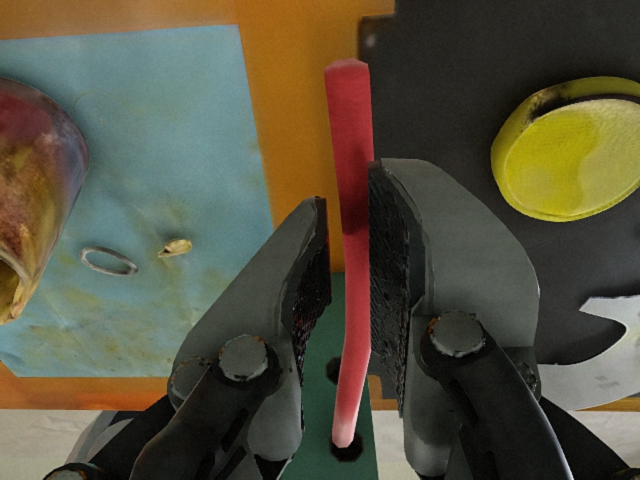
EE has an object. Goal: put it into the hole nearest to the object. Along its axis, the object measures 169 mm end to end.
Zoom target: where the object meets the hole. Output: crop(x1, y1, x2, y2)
crop(280, 380, 380, 480)
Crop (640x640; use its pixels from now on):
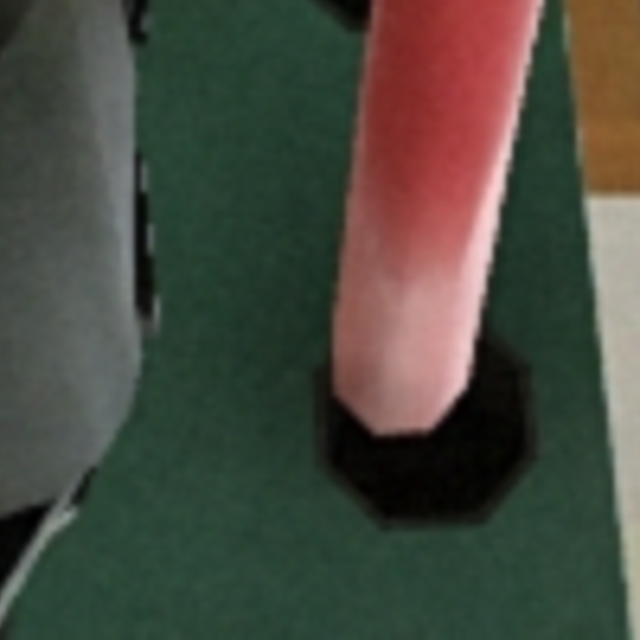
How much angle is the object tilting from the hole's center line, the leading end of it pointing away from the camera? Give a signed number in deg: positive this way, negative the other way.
0
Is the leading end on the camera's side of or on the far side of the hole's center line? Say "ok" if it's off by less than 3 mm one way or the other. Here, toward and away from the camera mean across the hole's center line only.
ok
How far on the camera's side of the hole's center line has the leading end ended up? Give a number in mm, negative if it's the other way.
-0.3
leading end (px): (399, 363)
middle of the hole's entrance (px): (424, 415)
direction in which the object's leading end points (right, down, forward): [0.03, 0.67, 0.74]
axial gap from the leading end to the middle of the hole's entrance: 7.9 mm
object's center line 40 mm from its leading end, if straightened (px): (388, 75)
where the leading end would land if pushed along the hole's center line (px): (401, 412)
